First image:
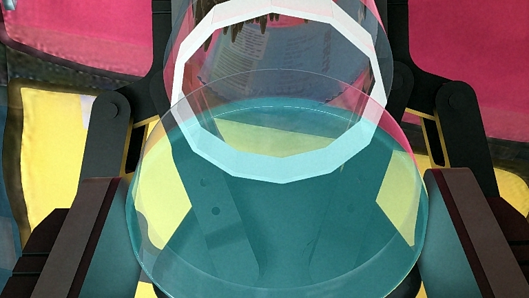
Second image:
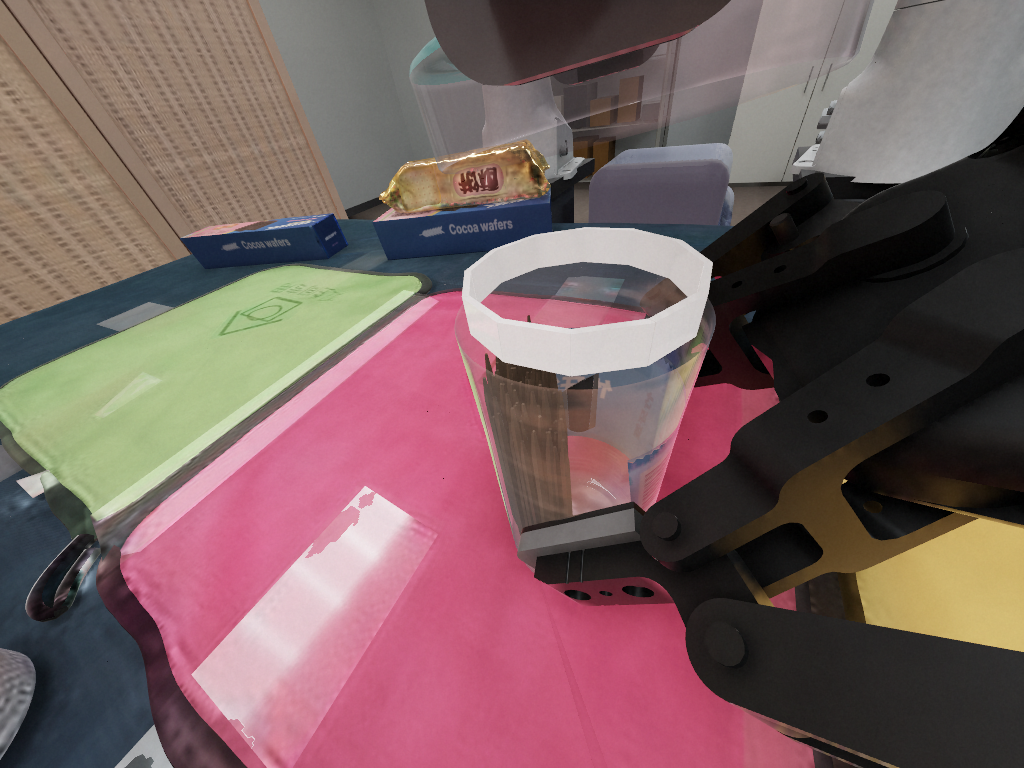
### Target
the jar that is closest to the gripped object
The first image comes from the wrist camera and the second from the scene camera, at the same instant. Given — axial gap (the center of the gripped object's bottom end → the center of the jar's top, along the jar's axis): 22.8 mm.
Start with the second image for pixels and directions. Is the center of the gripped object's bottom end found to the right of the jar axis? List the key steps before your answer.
Leading end at [610, 119], jar at [578, 266]
Gap along the axis ≈ 22.8 mm
Pushed straight on, it lands at [602, 265]
Its miss has a component of 24.2 px to the right
Scale that way ≈ 5.18 px/mm
Offset = 24.2 / 5.18 = 4.7 mm
=> yes

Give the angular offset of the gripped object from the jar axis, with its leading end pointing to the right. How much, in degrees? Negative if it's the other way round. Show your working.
Leading end at [610, 119]
10 mm back along its center line: [606, 27]
If it were straight, that would be at [615, 24]
The difference has a component of 9.6 px to the left
At about 7.93 px/mm, that's 9.6 / 7.93 = 1.2 mm
Its back end leans asin(1.2 / 10) = 7° that way, so its leading end points to the right
=> +7

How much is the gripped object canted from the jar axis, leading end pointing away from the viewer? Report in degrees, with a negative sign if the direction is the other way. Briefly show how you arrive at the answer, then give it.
Leading end at [610, 119]
10 mm back along its center line: [606, 27]
If it were straight, that would be at [615, 24]
The difference has a component of 0.2 px away from the viewer
At about 0.87 px/mm, that's 0.2 / 0.87 = 0.2 mm
Its back end leans asin(0.2 / 10) = 1° that way, so its leading end points toward the viewer
=> -1

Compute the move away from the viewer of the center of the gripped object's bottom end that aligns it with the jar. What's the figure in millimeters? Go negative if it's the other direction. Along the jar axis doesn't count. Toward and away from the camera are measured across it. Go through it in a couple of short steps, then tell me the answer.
The second image: leading end at [610, 119], jar at [578, 266]
The first image: leading end at [276, 193], jar at [277, 106]
Let g be the gap along the axis, d the offset away from the second image's camera, and s the offset to the right in the second image
s ≈ 4.7 mm
In the second image it looks 20.8 mm out along the axis: 0.92 g + 0.38 d - 0.01 s = 20.8
In the first image it looks -0.1 mm across the axis (right is positive): 1.0 d + 0.07 s = -0.1
Solving: g = 22.8 mm, d = -0.4 mm
=> +0.4
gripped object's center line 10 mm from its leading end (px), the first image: [276, 227]
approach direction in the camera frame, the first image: [0.02, -0.65, 0.76]
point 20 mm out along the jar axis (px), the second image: [579, 145]
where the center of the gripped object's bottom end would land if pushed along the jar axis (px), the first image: [276, 123]
